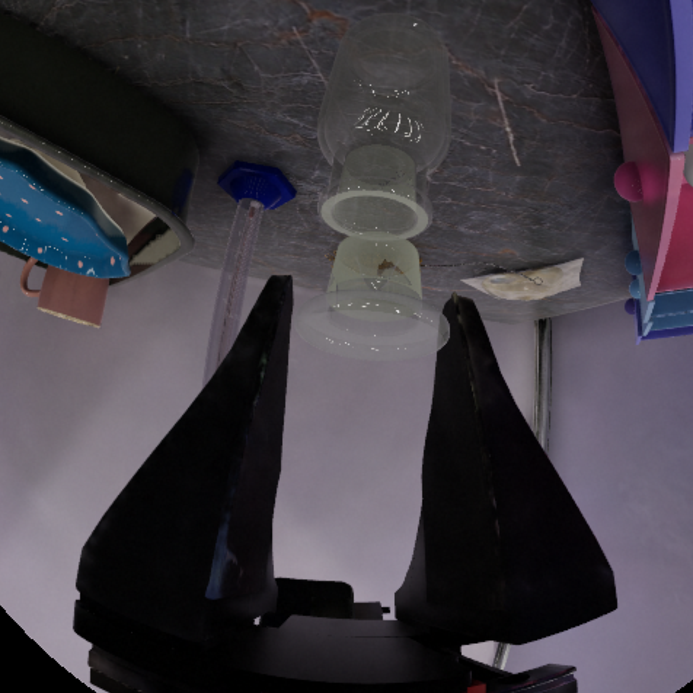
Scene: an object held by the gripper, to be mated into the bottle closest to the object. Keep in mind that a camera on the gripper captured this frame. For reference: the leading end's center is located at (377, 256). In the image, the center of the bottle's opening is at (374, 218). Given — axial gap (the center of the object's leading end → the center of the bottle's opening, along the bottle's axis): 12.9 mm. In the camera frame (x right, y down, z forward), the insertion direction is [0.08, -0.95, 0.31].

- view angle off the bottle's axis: 63°
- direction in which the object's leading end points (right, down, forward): [0.06, -0.86, 0.50]
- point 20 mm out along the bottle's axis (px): (367, 283)
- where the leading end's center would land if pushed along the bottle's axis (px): (381, 214)

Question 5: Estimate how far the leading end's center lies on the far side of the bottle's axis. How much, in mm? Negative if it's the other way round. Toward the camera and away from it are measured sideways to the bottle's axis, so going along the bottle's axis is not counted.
-3

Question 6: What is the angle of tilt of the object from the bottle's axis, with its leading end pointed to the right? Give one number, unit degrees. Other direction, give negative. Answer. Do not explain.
0

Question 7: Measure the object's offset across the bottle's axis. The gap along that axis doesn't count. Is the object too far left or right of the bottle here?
right

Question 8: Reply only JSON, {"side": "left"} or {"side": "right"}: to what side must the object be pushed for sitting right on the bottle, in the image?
{"side": "left"}

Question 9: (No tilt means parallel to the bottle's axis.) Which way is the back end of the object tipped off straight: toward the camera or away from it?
The back end is tipped toward the camera.

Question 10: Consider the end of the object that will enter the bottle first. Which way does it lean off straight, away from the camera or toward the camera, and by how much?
Away from the camera, 12°
